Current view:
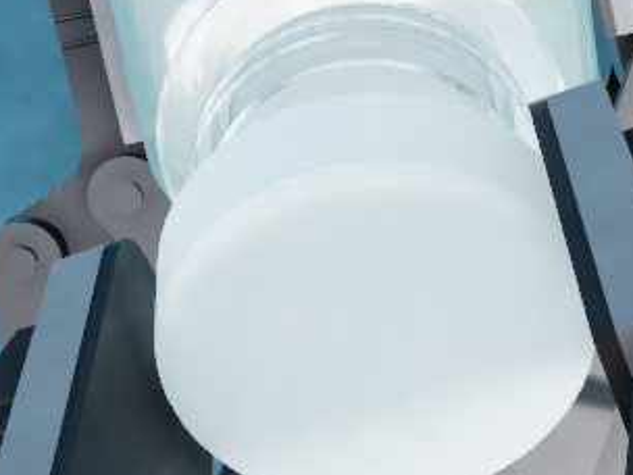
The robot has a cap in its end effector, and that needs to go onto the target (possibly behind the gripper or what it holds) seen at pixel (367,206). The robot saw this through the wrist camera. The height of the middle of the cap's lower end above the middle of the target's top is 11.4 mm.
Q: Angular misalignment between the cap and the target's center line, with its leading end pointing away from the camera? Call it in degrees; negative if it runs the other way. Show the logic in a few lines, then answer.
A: Leading end at [369, 270]
10 mm back along its center line: [376, 341]
If it were straight, that would be at [372, 332]
The difference has a component of 9.8 px away from the camera
At about 9.49 px/mm, that's 9.8 / 9.49 = 1.0 mm
Its rear end leans asin(1.0 / 10) = 6° that way, so its leading end points towards the camera
Final answer: -6
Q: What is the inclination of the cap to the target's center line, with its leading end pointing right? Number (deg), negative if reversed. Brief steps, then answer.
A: Leading end at [369, 270]
10 mm back along its center line: [376, 341]
If it were straight, that would be at [372, 332]
The difference has a component of 3.6 px right
At about 11.5 px/mm, that's 3.6 / 11.5 = 0.3 mm
Its rear end leans asin(0.3 / 10) = 2° that way, so its leading end points left
Final answer: -2
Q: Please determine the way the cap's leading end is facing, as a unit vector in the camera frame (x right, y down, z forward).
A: [-0.05, -0.55, 0.83]
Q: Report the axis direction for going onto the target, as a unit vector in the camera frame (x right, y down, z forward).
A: [-0.01, -0.47, 0.88]
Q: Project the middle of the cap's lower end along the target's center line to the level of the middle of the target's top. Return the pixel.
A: [366, 208]
